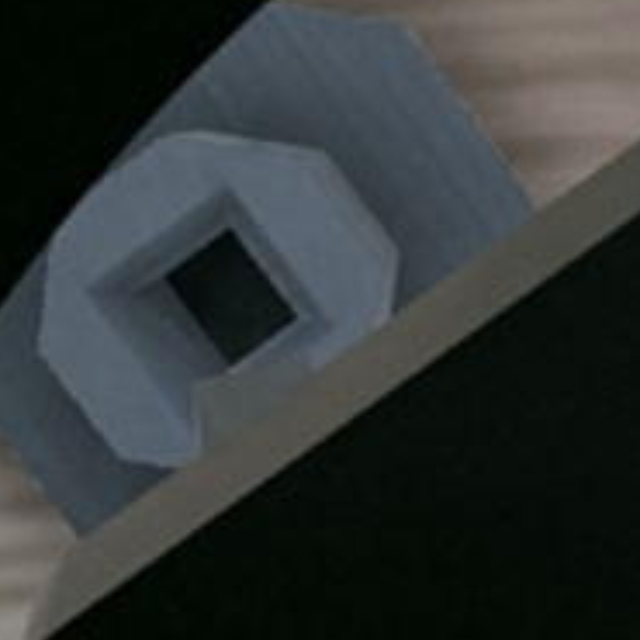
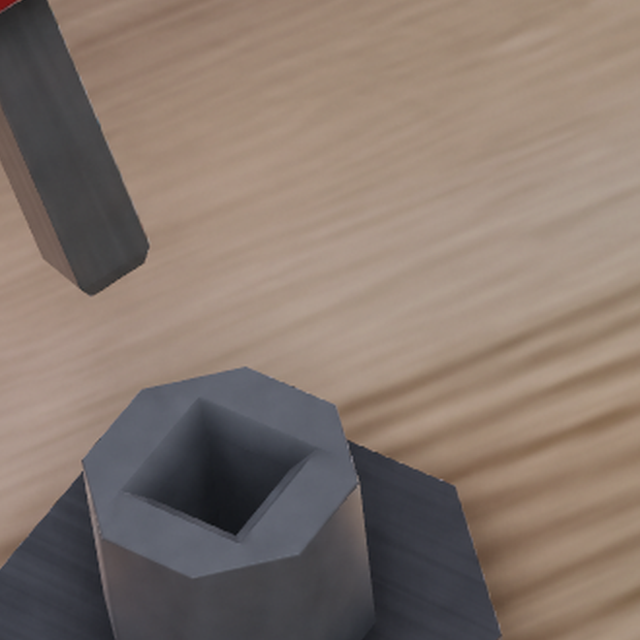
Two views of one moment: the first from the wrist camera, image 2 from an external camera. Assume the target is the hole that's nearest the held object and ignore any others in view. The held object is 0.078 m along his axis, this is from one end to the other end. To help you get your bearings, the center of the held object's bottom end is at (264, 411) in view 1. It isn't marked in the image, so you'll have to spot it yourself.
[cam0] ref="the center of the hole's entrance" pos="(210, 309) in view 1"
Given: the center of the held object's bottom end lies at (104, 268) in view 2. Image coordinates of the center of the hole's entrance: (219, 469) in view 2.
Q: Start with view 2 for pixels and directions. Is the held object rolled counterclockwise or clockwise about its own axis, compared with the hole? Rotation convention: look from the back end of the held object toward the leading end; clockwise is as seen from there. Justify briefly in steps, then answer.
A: Across its leading end, its midline runs from (70, 289) to (137, 247)
Matched to the hole, that would run from (81, 294) to (126, 242)
So it's rolled about 23° clockwise
=> clockwise

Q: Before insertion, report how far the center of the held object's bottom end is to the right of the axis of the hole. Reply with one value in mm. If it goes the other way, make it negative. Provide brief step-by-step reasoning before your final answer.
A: Leading end at (104, 268), hole at (219, 469)
Gap along the axis ≈ 25.7 mm
Pushed straight in, it lands at (134, 460)
Its miss has a component of 82.3 px left
Scale that way ≈ 10.94 px/mm
Offset = 82.3 / 10.94 = 7.5 mm
=> -7.5

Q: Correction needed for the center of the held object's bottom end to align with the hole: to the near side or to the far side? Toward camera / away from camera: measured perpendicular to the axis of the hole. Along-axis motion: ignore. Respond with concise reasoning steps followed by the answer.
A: Leading end at (104, 268), hole at (219, 469)
Gap along the axis ≈ 25.7 mm
Pushed straight in, it lands at (134, 460)
Its miss has a component of 22.2 px to the far side
Scale that way ≈ 8.17 px/mm
Offset = 22.2 / 8.17 = 2.7 mm
=> near side

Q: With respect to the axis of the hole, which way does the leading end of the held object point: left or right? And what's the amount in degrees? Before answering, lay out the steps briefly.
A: Leading end at (104, 268)
20 mm back along its center line: (28, 92)
If it were straight, that would be at (78, 109)
The difference has a component of 47.2 px left
At about 11.61 px/mm, that's 47.2 / 11.61 = 4.1 mm
Its back end leans asin(4.1 / 20) = 12° that way, so its leading end points right
=> 12° right

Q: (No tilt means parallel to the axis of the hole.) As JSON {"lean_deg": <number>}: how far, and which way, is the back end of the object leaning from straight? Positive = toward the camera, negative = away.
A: {"lean_deg": -11}

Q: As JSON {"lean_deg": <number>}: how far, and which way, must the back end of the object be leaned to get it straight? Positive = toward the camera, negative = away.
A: {"lean_deg": 11}
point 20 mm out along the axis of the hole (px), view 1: (170, 334)
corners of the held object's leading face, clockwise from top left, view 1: (194, 373), (305, 346), (332, 448), (222, 475)
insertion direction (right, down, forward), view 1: [-0.04, -0.12, 0.99]
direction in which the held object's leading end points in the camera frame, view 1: [-0.19, -0.35, 0.92]
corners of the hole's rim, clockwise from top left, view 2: (200, 402), (310, 449), (238, 537), (128, 489)
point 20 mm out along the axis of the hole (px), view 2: (198, 321)
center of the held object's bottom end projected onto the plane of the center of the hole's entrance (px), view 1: (302, 369)
